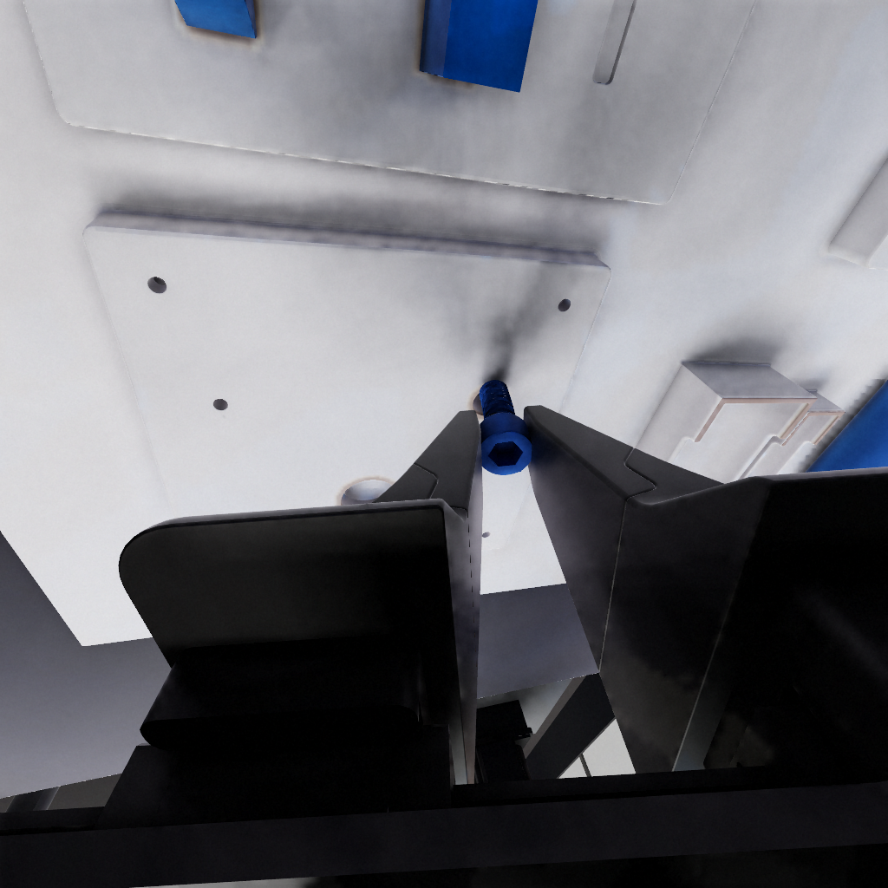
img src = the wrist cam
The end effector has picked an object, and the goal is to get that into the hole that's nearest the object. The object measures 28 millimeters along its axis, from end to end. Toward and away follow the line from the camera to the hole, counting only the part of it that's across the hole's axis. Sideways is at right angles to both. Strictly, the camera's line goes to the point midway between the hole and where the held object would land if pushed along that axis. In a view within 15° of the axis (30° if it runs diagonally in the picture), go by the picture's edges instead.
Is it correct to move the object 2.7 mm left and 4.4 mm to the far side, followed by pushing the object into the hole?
Not yet. Tilt the object's rear end 9 degrees right and 11 degrees to the far side, pivoting on its leading end. Then make that move, and push it straight in.
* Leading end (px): x=493, y=391
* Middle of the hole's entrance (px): x=488, y=402
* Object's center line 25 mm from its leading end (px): x=504, y=445
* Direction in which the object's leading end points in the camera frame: [-0.01, -0.59, 0.81]
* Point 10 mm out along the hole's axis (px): x=499, y=424
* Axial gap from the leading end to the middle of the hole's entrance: 2.2 mm
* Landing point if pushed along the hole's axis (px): x=491, y=387
